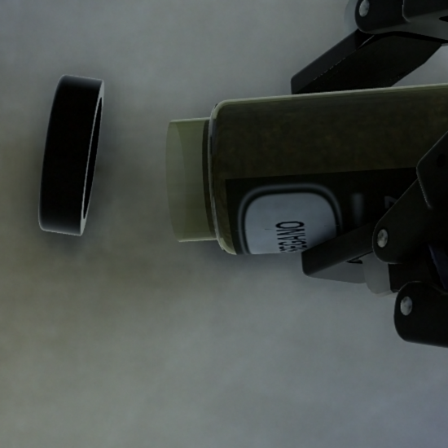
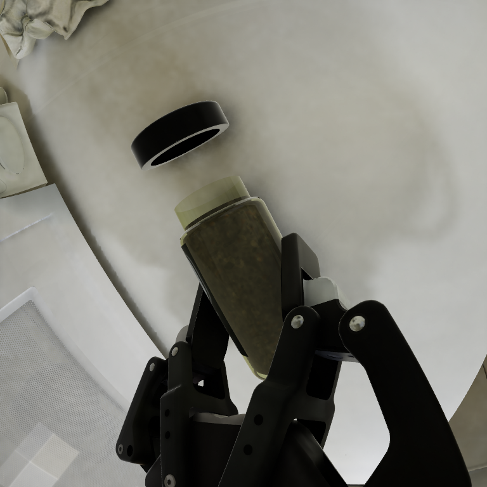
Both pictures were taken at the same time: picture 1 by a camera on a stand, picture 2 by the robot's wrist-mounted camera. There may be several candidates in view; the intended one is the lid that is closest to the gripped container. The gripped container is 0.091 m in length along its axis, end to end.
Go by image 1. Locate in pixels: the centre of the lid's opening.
(92, 158)
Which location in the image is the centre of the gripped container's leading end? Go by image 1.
(176, 181)
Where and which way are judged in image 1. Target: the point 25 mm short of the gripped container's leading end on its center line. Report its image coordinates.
(264, 175)
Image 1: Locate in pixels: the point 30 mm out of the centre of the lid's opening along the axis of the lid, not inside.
(197, 173)
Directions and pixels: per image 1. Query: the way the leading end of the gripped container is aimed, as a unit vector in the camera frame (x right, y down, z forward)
[-0.98, 0.05, 0.20]
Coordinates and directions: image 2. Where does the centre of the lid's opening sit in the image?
(185, 147)
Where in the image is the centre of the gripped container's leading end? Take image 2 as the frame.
(207, 194)
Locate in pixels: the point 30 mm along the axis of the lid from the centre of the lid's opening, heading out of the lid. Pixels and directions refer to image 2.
(214, 204)
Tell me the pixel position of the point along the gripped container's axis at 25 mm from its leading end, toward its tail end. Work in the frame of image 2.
(231, 241)
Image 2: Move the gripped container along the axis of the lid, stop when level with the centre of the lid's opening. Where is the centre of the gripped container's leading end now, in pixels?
(183, 149)
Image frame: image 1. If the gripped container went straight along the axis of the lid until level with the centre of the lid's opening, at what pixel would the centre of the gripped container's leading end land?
(91, 168)
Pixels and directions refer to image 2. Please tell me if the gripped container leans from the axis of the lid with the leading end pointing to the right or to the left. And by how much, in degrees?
0°
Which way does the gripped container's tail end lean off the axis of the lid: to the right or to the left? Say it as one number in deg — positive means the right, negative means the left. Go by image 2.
0
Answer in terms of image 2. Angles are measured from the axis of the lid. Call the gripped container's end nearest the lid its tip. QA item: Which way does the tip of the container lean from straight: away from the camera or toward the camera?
The tip leans 15° away from the camera.
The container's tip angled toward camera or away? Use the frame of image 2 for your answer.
away
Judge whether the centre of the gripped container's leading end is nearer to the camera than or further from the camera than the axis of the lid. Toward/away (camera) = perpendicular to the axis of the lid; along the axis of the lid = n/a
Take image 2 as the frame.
Further
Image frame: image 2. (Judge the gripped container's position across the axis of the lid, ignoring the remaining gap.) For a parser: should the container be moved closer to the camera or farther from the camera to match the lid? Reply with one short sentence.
It should be moved closer to the camera.
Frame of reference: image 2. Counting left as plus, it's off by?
0.9 mm
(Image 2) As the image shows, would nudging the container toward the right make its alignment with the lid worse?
No
